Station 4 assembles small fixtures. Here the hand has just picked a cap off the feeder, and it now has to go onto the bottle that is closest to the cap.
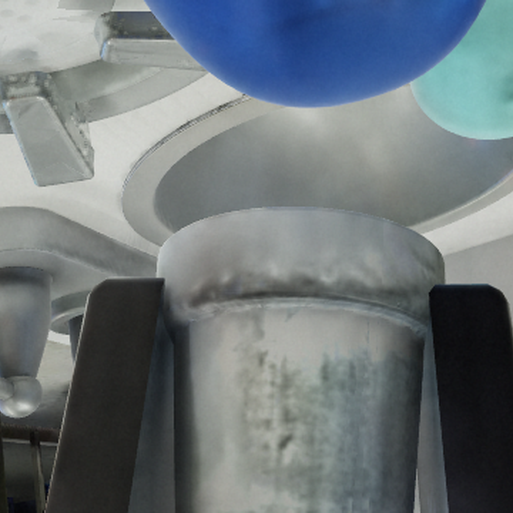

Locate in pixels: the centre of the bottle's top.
[344, 62]

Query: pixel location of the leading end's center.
[301, 264]

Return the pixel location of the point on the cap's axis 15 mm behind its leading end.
[297, 429]

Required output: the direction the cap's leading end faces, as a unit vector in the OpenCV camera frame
[0.02, -0.93, 0.38]

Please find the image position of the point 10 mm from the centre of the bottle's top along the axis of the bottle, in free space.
[365, 158]

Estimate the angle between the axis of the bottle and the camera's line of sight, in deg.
61°

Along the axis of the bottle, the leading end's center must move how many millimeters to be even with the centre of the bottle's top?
18.2 mm

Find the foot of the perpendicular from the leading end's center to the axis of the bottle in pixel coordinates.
[383, 242]

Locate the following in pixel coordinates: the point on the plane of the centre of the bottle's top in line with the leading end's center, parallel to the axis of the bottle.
[268, 85]

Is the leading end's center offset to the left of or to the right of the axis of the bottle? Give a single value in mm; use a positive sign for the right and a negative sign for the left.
-7.5

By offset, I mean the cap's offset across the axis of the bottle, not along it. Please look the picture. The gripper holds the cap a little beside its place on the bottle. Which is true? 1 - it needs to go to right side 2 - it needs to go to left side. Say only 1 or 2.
1

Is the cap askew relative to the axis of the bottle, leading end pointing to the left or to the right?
Right

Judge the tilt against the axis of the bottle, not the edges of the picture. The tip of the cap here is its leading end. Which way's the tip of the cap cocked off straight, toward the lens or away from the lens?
Away

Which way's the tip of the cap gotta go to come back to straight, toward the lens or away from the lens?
Toward

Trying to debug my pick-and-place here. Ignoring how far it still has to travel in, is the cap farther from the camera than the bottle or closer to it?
Farther

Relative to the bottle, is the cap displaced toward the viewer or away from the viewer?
Away from the viewer
